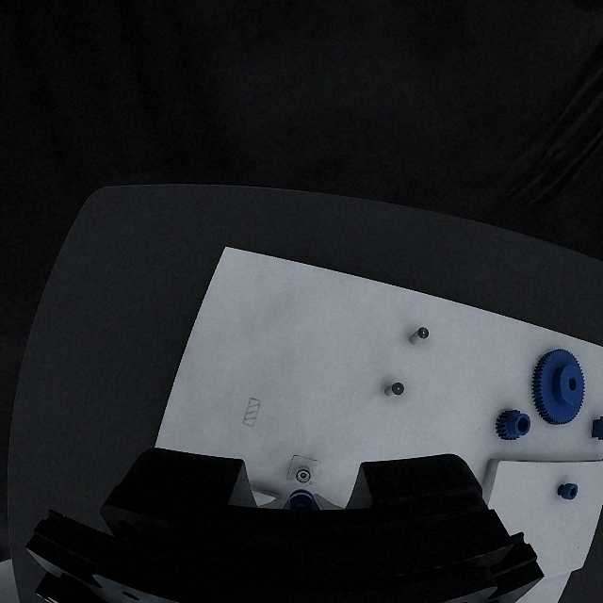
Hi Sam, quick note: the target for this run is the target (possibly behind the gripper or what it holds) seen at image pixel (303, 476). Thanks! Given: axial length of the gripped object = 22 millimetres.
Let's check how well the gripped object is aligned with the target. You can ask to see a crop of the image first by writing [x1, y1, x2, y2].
[270, 450, 370, 550]
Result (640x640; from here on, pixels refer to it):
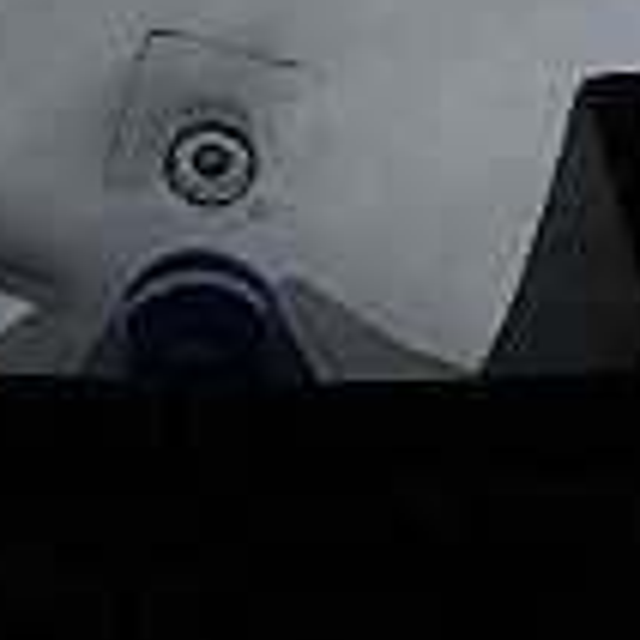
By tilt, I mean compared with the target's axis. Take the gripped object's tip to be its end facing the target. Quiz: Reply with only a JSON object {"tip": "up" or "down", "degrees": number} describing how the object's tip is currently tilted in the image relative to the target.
{"tip": "down", "degrees": 5}
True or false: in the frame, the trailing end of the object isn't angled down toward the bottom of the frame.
True
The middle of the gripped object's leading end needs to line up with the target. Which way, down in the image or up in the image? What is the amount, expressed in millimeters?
up, 12.9 mm
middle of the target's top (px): [211, 166]
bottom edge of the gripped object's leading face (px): [198, 398]
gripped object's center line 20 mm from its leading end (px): [197, 372]
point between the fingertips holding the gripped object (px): [190, 312]
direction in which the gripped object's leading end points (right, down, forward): [0.00, 0.45, 0.90]
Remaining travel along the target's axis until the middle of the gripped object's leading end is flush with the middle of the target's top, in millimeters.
Can't tell exactly when looking along the axis: about 0 to 15 mm. A side view would settle it.
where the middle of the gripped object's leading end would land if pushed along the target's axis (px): [200, 296]
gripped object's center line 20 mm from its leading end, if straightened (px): [194, 394]
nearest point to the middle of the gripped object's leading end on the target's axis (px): [210, 187]
